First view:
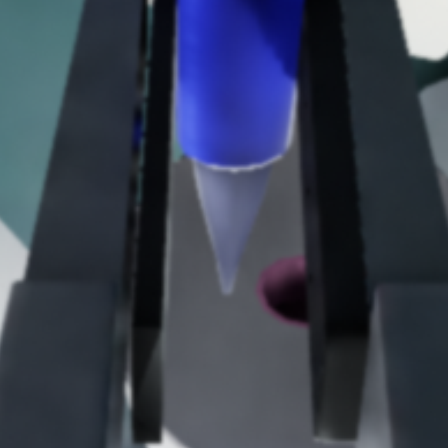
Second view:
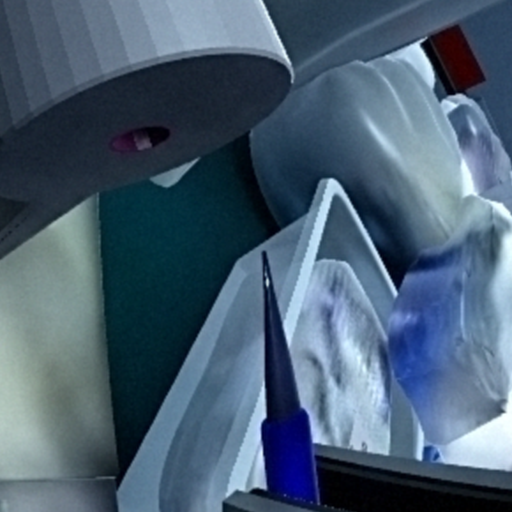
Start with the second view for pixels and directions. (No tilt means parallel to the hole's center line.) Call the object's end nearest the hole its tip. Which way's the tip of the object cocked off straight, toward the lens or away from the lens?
Toward
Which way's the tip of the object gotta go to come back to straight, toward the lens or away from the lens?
Away
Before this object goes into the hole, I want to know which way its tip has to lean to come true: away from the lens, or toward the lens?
Away from the lens
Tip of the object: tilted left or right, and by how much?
Right by 13°
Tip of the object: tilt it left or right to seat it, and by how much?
Left by 13°
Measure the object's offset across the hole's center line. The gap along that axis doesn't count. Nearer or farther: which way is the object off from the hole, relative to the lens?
Farther
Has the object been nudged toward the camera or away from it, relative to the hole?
Away from it
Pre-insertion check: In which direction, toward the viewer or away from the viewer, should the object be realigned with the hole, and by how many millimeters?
Toward the viewer, 4 mm
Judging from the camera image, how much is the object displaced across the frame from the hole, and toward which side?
11 mm toward the right
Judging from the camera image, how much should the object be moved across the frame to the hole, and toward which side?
11 mm toward the left
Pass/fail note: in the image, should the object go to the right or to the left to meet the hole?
To the left
